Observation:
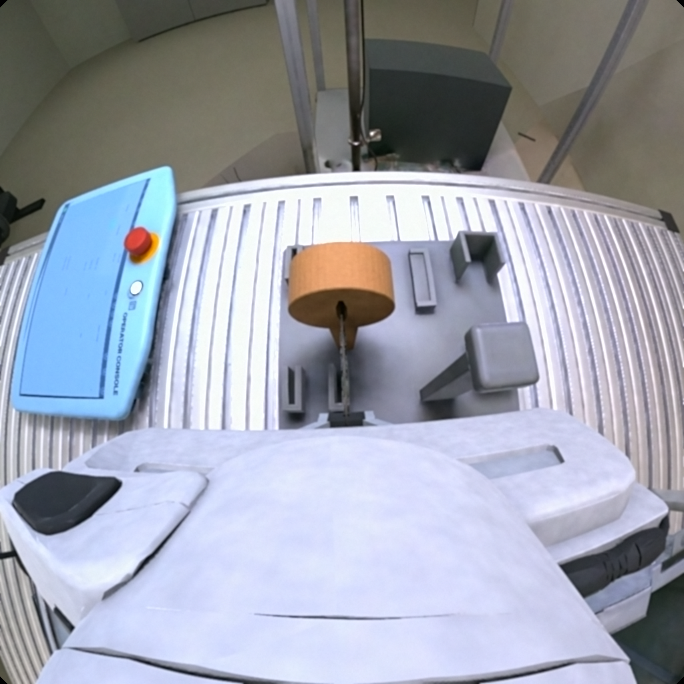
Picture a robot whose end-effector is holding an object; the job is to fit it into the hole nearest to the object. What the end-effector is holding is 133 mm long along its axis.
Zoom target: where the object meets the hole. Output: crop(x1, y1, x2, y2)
crop(270, 270, 440, 440)
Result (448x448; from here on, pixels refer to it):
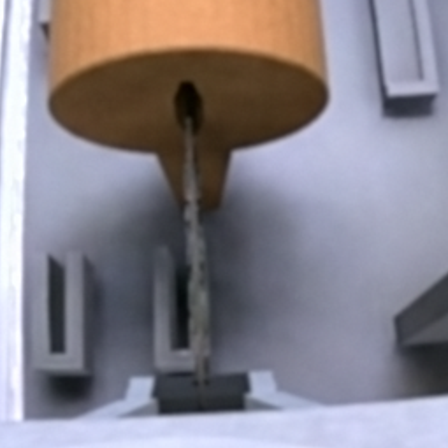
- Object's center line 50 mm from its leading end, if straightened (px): [197, 347]
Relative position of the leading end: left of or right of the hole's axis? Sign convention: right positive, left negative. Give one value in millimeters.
0.2
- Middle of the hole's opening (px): [189, 110]
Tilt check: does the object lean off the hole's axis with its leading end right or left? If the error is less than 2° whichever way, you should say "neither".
neither
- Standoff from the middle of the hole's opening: 1.7 mm
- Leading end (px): [190, 140]
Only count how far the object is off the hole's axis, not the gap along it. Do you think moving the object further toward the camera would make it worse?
No
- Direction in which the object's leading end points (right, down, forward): [-0.05, -0.96, 0.29]
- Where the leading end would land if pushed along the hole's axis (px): [190, 133]
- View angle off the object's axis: 70°
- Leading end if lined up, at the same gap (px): [189, 117]
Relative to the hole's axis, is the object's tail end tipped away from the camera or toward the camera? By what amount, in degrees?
0°
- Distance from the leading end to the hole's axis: 14.9 mm
